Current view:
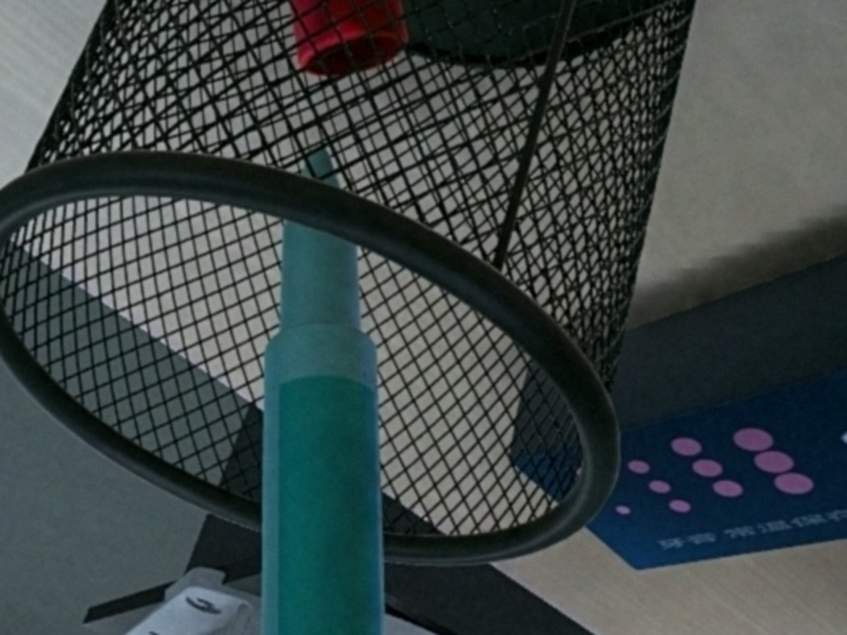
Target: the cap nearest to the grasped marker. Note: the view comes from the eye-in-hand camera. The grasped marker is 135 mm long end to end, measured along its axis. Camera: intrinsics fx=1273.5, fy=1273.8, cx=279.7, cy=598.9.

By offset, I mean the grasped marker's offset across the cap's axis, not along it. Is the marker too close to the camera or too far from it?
Too far
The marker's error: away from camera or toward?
Away from the camera.
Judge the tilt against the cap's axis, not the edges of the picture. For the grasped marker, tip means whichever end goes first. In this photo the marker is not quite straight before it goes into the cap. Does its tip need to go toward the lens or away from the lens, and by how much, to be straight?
Toward the lens, 25°
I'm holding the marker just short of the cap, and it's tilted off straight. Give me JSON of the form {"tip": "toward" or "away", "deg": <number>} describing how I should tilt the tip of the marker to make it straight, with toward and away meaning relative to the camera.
{"tip": "toward", "deg": 25}
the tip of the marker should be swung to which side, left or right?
left
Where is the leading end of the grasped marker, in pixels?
(318, 152)
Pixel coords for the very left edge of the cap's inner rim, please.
(307, 66)
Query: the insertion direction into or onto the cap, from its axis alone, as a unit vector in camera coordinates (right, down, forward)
[-0.18, -0.98, -0.05]
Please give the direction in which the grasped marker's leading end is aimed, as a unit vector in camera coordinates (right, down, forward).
[0.00, -0.93, 0.36]
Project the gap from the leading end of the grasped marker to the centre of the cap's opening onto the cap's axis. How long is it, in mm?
12 mm
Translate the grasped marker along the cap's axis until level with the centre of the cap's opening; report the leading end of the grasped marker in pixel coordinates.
(305, 76)
